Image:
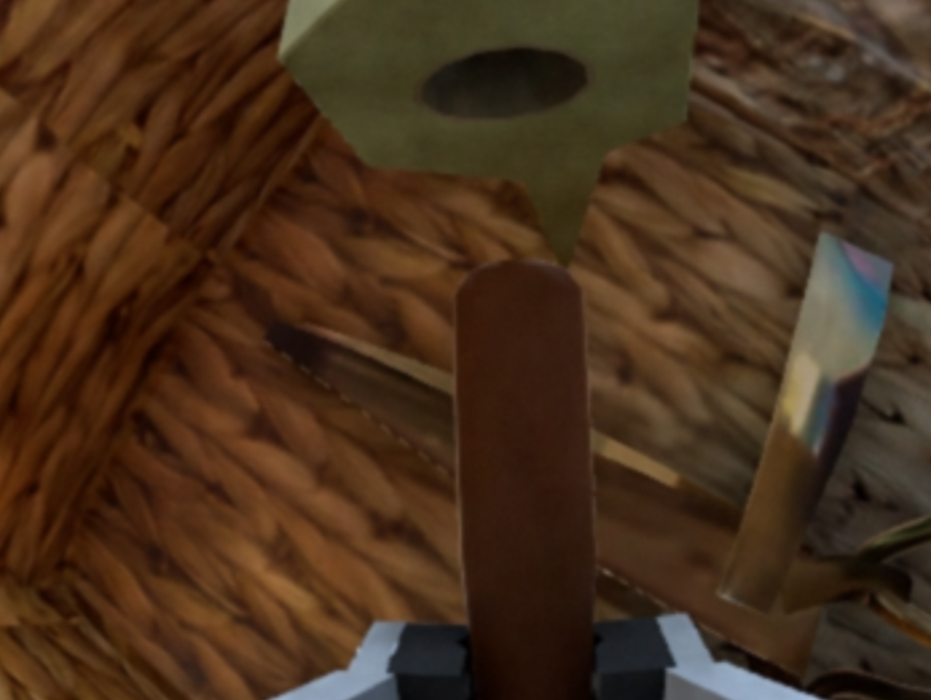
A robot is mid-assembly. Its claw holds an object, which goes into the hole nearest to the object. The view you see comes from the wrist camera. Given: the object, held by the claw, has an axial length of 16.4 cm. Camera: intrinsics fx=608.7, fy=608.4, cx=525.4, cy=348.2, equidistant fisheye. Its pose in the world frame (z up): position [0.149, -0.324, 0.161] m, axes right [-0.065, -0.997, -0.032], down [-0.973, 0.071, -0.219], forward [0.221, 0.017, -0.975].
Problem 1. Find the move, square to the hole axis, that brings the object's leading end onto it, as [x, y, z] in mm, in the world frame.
[0.0, 0.2, 4.3]
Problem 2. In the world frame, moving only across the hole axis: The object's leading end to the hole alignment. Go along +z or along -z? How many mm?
4 mm +z
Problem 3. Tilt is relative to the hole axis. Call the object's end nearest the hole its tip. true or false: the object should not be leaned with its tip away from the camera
false
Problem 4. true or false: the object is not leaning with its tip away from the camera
true
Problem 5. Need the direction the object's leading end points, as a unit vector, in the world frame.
[0.96, -0.04, 0.26]
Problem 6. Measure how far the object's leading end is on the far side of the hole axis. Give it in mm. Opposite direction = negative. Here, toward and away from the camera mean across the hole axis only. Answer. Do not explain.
+4
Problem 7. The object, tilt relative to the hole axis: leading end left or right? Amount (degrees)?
2° right
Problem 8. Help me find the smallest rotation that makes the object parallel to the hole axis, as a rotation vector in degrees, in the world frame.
[0, 15, 2]
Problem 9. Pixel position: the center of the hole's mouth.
(502, 86)
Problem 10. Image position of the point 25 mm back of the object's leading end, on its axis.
(522, 459)
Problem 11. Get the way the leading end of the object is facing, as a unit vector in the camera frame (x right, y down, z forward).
[-0.03, -1.00, -0.04]
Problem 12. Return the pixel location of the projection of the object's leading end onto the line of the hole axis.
(512, 250)
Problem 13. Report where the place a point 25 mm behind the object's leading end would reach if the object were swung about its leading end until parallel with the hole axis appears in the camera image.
(529, 463)
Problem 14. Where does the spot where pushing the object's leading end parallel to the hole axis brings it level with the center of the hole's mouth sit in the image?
(505, 104)
